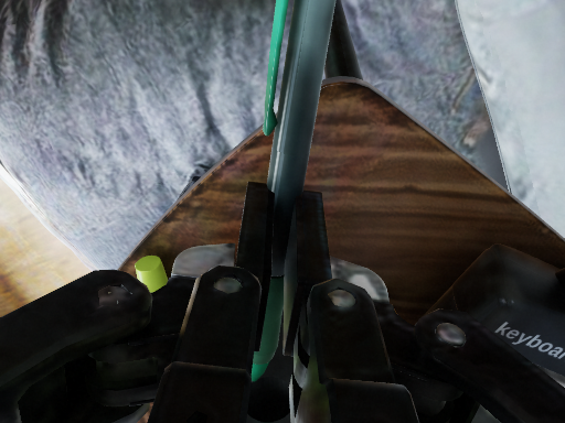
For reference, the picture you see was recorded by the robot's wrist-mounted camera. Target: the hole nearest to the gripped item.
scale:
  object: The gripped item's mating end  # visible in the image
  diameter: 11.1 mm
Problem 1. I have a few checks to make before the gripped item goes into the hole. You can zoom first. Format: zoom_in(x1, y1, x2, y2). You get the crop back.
zoom_in(210, 293, 340, 423)
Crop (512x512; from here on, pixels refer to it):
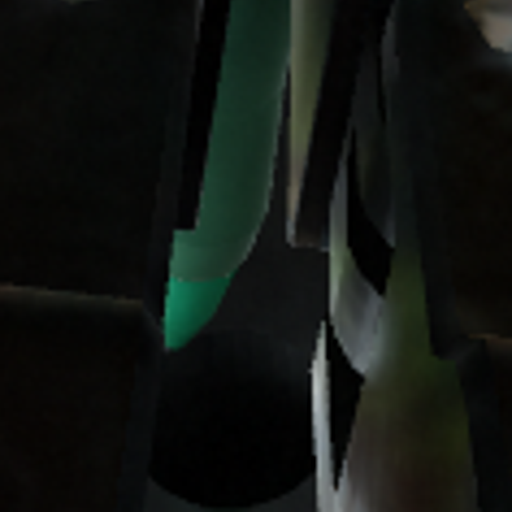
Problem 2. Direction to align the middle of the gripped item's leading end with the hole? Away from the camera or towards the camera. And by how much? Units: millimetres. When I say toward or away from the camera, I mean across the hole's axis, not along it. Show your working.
Leading end at (174, 340), hole at (232, 415)
Gap along the axis ≈ 2.4 mm
Pushed straight in, it lands at (175, 359)
Its miss has a component of 61.2 px away from the camera
Scale that way ≈ 10.35 px/mm
Offset = 61.2 / 10.35 = 5.9 mm
Answer: towards, 5.9 mm
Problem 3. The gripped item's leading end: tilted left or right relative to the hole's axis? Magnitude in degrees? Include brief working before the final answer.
Leading end at (174, 340)
10 mm back along its center line: (188, 254)
If it were straight, that would be at (167, 257)
The difference has a component of 20.4 px right
At about 12.66 px/mm, that's 20.4 / 12.66 = 1.6 mm
Its tail end leans asin(1.6 / 10) = 9° that way, so its leading end points left
Answer: left, 9°
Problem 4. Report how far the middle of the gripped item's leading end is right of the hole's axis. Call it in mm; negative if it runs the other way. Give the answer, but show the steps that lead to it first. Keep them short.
Leading end at (174, 340), hole at (232, 415)
Gap along the axis ≈ 2.4 mm
Pushed straight in, it lands at (175, 359)
Its miss has a component of 52.2 px left
Scale that way ≈ 12.32 px/mm
Offset = 52.2 / 12.32 = 4.2 mm
Answer: -4.2
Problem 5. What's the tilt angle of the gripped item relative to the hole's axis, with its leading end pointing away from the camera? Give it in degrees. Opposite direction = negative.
-1
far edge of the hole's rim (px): (225, 330)
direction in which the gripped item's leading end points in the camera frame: [-0.14, 0.85, 0.51]
